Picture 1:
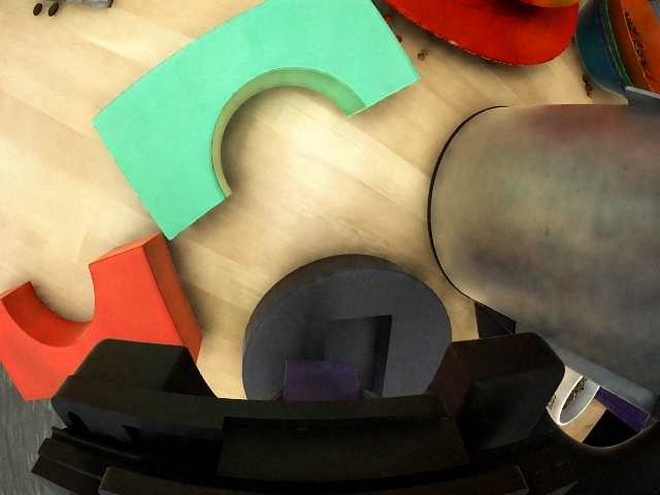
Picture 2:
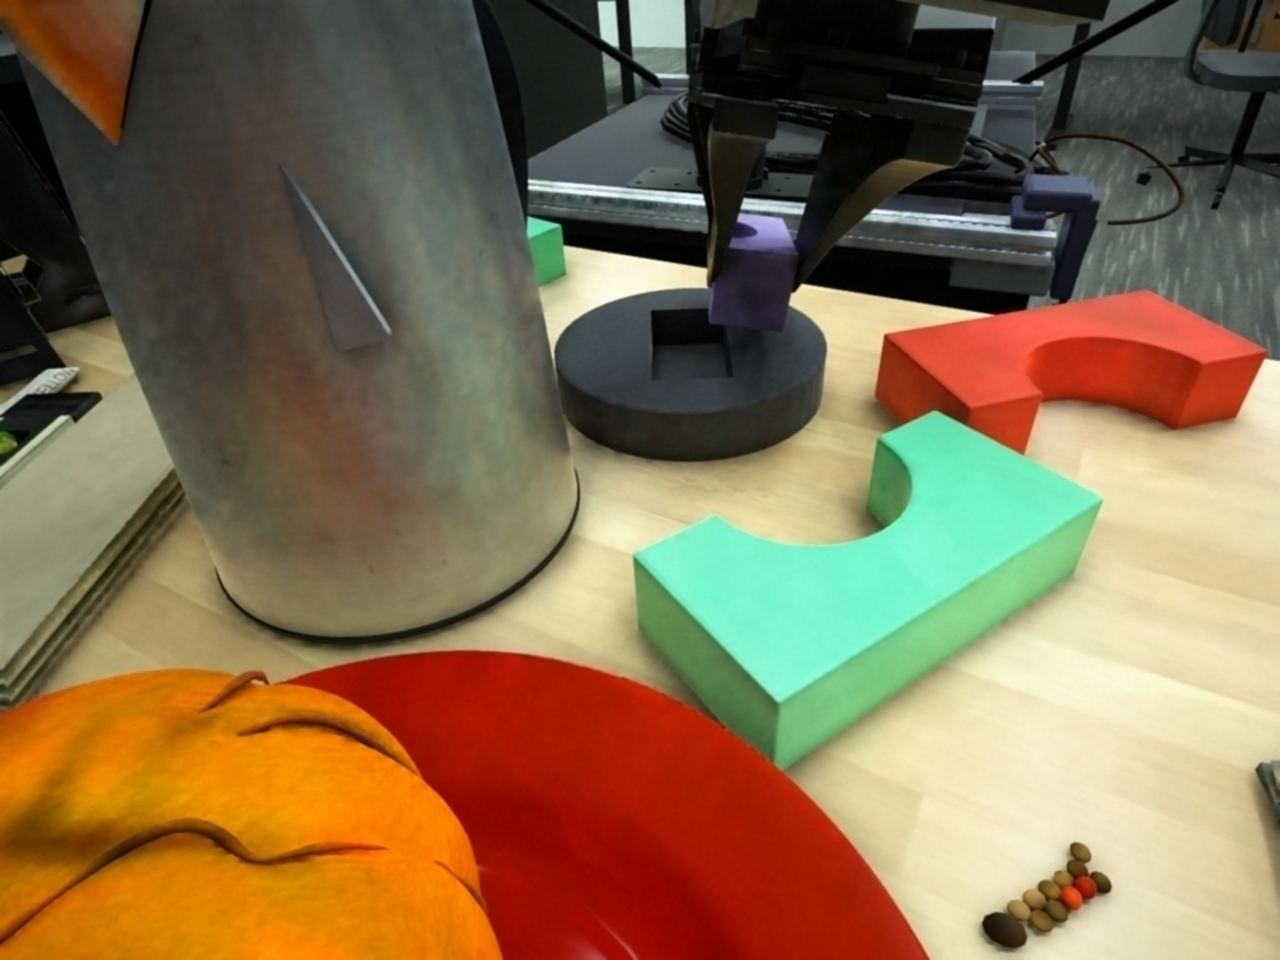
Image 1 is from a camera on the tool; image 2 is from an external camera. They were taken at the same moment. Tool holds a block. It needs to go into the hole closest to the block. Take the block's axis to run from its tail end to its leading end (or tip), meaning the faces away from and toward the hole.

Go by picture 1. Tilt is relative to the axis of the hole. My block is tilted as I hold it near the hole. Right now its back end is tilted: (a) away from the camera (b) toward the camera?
a
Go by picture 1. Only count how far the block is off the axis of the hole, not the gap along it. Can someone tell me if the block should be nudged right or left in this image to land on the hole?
It should be nudged right.
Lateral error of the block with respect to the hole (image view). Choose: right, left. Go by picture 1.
Left
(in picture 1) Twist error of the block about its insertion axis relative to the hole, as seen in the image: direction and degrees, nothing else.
clockwise 2.0°
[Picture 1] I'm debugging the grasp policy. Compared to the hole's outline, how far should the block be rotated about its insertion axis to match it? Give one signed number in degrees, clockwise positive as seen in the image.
-2.0°
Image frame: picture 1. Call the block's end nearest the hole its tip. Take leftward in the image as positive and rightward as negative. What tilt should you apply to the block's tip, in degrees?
9.7°
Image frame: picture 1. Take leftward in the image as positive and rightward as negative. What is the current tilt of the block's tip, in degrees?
-9.7°
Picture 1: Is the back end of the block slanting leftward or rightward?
It slants leftward.
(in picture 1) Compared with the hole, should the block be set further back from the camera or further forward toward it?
Further forward
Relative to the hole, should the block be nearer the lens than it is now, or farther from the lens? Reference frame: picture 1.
Nearer
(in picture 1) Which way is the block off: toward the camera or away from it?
Away from the camera, 2.4 mm.
